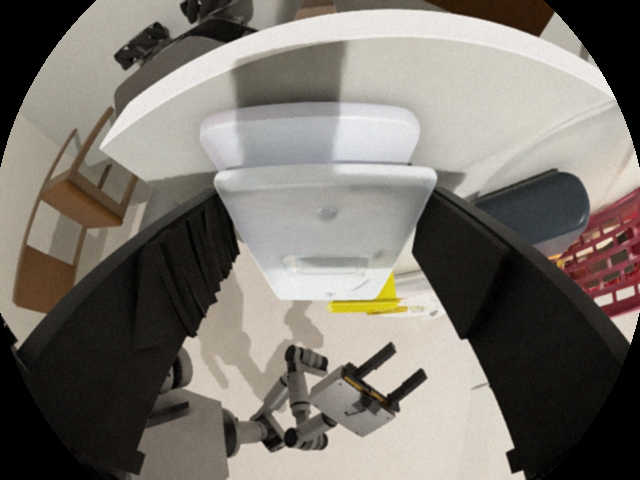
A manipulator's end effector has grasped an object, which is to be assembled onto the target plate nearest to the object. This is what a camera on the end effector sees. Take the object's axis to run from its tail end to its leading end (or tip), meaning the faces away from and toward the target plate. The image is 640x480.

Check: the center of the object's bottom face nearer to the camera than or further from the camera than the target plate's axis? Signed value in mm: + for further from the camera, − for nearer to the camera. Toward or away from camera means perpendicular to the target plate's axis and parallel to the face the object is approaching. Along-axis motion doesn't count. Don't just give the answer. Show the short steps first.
Leading end at (326, 255), target plate at (314, 215)
Gap along the axis ≈ 16.7 mm
Pushed straight on, it lands at (326, 224)
Its miss has a component of 9.1 px further from the camera
Scale that way ≈ 0.89 px/mm
Offset = 9.1 / 0.89 = 10.2 mm
Answer: 10.2
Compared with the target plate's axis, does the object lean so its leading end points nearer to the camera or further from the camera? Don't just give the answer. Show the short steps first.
If it were straight, the object would be seen about 73° from end-on
It's seen about 61° from end-on
Its tail end leans 73 - 61 = 12° nearer to the camera, so its leading end points further from the camera
Answer: Further
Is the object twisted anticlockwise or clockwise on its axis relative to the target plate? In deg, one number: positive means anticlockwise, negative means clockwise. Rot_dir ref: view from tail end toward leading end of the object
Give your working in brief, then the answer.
Across its leading end, its midline runs from (254, 256) to (398, 254)
Matched to the target plate, that would run from (254, 255) to (398, 254)
So it's rolled about 0°
Answer: 0
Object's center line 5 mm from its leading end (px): (327, 265)
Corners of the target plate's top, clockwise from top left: (189, 130), (428, 122), (365, 251), (271, 252)
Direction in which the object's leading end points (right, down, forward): [0.00, -0.84, 0.55]
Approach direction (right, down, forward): [0.00, -0.94, 0.35]
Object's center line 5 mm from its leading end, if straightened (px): (327, 265)
